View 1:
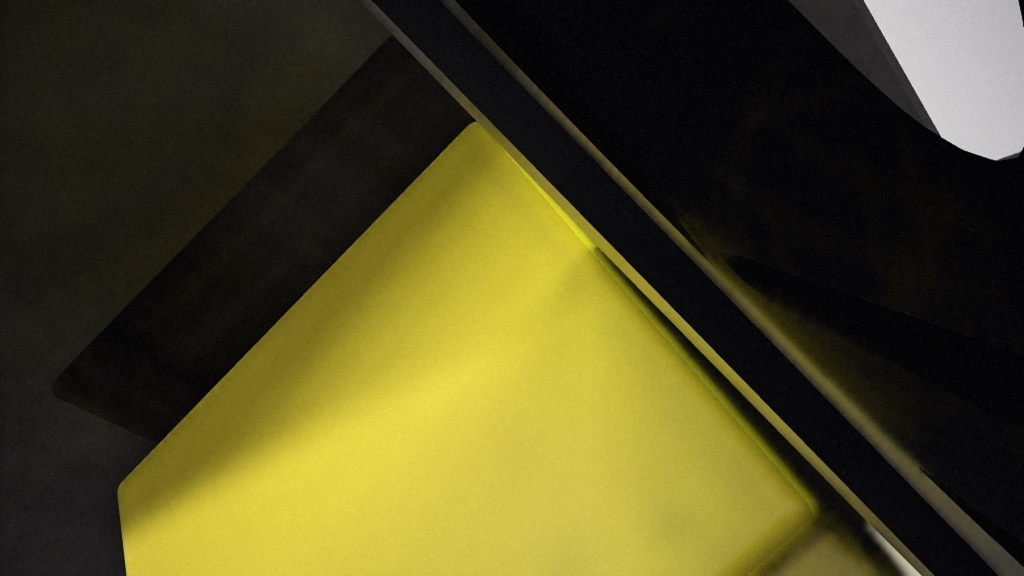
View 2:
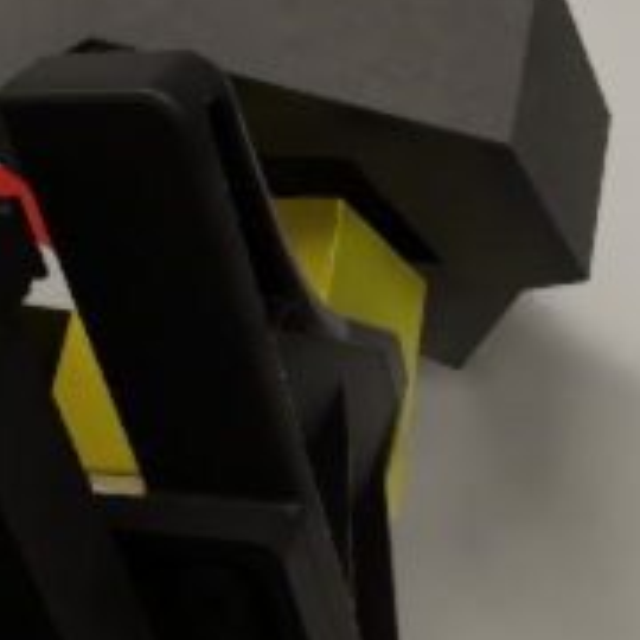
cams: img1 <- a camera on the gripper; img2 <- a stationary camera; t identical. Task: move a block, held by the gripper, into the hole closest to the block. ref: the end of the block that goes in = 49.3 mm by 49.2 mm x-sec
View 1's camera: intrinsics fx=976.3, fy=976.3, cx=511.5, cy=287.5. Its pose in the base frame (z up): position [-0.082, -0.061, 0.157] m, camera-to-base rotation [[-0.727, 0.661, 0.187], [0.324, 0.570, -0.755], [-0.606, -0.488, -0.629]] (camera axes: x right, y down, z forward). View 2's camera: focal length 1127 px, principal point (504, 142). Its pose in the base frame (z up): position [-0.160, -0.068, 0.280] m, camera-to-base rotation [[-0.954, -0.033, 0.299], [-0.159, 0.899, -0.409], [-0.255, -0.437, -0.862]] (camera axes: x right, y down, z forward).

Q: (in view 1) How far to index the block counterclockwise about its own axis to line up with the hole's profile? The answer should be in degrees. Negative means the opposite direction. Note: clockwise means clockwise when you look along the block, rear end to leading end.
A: 1

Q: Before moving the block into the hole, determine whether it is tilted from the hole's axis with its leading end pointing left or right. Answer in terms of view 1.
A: left

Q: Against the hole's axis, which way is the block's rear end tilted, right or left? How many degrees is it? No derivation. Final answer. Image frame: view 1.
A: right, 4°

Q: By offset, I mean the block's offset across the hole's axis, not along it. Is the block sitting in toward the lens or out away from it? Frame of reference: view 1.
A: out

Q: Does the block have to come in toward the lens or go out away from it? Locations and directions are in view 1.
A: in
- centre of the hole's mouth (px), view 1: (421, 335)
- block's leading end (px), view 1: (453, 410)
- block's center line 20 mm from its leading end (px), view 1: (527, 548)
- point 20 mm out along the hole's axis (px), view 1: (478, 470)
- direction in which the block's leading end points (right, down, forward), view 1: [-0.38, -0.54, 0.75]
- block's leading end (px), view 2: (274, 241)
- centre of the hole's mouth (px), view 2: (278, 210)
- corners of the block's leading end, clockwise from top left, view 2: (97, 196), (342, 193), (428, 280), (220, 278)
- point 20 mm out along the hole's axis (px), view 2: (252, 308)
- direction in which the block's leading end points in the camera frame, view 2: [0.09, -0.91, 0.41]
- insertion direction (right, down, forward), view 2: [0.16, -0.90, 0.41]
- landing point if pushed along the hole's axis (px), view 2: (278, 223)
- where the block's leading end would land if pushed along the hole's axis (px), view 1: (443, 387)

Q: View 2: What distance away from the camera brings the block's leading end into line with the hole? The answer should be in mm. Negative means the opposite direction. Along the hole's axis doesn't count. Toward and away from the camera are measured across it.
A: -8

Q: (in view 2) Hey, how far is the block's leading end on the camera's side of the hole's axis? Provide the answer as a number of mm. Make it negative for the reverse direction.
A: -8

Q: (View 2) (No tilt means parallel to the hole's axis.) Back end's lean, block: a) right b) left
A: a

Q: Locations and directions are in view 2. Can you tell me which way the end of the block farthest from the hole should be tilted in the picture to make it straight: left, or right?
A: Left
